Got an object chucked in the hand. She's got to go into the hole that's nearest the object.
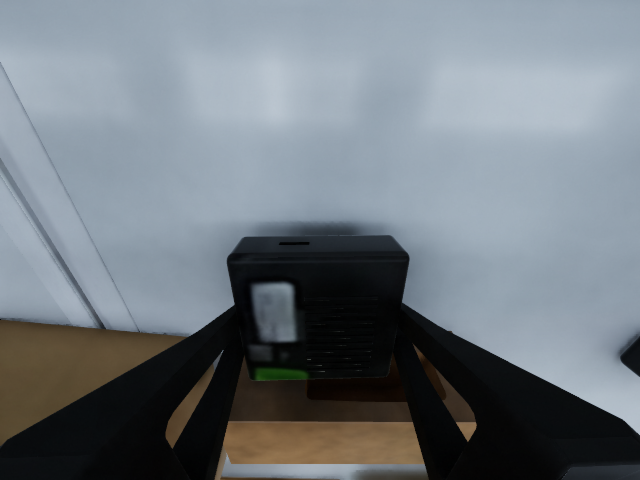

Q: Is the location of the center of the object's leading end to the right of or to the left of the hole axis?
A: left

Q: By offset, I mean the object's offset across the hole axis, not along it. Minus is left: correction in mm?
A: 30 mm

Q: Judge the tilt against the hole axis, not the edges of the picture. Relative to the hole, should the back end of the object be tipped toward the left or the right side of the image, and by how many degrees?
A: Toward the right side, 2 degrees

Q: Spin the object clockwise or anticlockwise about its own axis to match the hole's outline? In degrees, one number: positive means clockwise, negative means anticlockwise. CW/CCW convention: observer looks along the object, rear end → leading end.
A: 1

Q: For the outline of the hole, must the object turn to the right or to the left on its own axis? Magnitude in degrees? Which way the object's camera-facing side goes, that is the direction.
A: 1° left

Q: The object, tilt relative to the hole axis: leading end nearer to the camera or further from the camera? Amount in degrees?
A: 4° nearer

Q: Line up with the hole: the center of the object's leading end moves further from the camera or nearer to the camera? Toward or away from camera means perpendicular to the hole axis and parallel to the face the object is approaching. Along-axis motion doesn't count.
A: further

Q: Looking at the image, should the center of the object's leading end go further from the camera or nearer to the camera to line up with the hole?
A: further
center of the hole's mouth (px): (372, 374)
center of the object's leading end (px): (318, 362)
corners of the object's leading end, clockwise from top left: (258, 347), (377, 344), (388, 379), (249, 382)
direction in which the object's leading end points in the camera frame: [0.00, 0.92, 0.40]
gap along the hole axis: 13 mm
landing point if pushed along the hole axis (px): (318, 376)
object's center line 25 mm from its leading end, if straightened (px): (319, 330)
